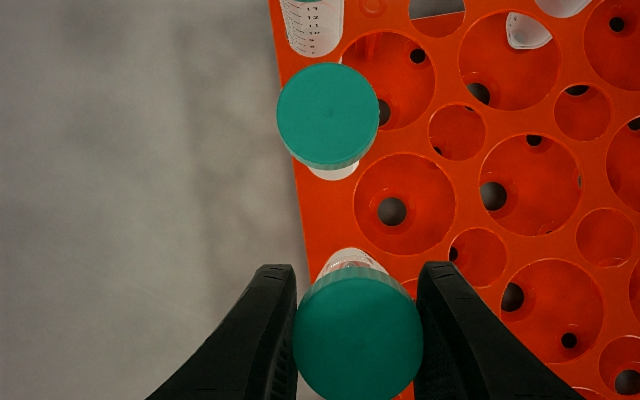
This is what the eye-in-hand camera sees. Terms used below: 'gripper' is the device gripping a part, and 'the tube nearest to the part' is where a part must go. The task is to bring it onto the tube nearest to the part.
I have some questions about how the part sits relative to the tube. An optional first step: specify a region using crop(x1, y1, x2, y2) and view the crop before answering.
crop(260, 190, 470, 400)
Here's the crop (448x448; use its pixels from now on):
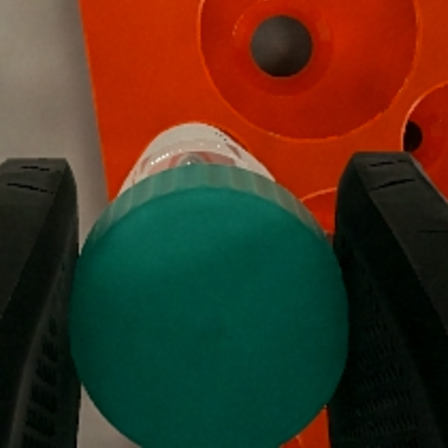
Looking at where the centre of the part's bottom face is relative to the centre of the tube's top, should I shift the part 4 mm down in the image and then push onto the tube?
No. That move goes the wrong way. Tilt the part's tail end 6.6 deg up in the image, pivoting on its leading end. Move the part 4 mm up in the image. Then push it straight on.
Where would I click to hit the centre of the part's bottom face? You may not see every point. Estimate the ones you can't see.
(206, 294)
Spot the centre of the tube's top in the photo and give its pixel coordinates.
(200, 228)
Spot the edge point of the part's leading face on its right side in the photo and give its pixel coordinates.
(340, 295)
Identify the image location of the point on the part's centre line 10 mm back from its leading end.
(209, 327)
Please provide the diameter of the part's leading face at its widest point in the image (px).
268 px
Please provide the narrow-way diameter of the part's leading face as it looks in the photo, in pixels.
262 px
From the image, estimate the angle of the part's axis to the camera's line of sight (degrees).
13.7 deg
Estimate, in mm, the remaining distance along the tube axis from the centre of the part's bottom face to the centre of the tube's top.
Can't tell exactly when looking along the axis: about 9 to 24 mm. A side view would help.
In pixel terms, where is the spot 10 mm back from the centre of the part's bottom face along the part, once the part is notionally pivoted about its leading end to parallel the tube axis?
(209, 311)
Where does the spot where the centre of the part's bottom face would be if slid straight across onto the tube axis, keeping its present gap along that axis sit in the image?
(204, 247)
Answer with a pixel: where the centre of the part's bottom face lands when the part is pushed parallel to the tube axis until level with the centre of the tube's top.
(202, 268)
